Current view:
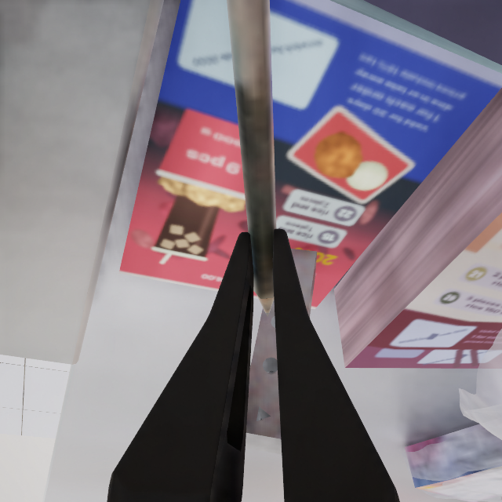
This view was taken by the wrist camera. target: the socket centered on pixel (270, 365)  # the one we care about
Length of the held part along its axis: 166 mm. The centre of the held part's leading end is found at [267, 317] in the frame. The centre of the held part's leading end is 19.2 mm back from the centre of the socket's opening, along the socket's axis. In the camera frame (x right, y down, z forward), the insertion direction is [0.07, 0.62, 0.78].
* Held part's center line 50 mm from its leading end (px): [261, 216]
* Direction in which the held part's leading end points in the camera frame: [0.06, 0.68, 0.73]
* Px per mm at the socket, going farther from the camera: 2.4
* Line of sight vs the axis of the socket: 25 degrees
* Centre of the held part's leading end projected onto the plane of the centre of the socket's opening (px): [269, 341]
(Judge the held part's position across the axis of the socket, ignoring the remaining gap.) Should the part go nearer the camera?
Yes
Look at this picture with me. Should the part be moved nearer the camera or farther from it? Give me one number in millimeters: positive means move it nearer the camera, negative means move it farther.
+9.9 mm
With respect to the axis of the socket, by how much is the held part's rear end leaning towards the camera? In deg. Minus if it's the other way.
-4
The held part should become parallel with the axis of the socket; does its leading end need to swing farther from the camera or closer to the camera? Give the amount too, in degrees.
Farther, 4 degrees
